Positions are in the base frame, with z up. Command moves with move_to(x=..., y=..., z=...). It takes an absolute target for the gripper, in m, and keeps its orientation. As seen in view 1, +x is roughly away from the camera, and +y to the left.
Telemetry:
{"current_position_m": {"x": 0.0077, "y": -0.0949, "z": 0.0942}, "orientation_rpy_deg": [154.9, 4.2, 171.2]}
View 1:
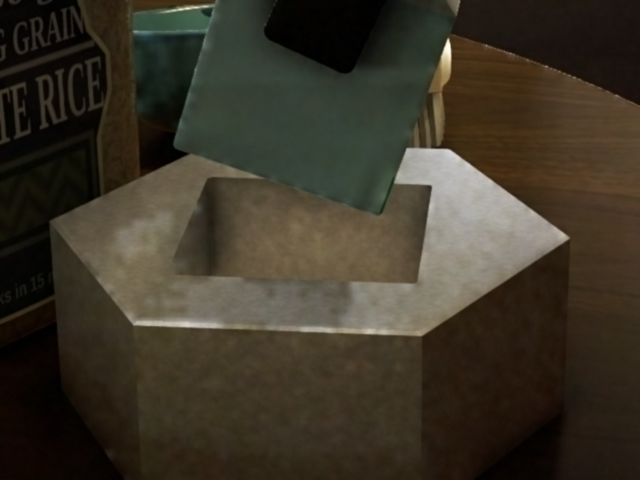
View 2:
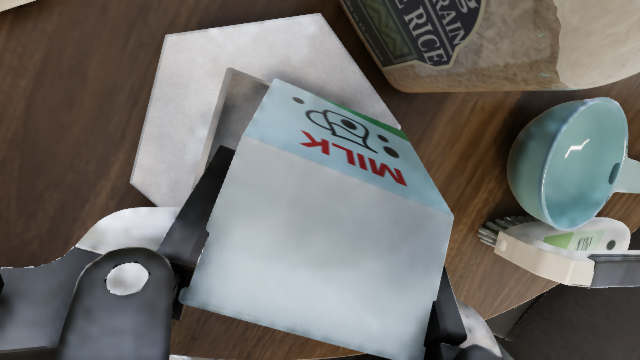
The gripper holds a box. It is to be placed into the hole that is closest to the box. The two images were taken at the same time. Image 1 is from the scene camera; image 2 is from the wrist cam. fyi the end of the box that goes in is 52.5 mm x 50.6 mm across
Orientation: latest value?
[154.9, 4.2, 171.2]

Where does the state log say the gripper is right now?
{"x": 0.0077, "y": -0.0949, "z": 0.0942}

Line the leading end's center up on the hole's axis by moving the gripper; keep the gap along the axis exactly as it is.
move_to(x=-0.0081, y=-0.0980, z=0.0942)
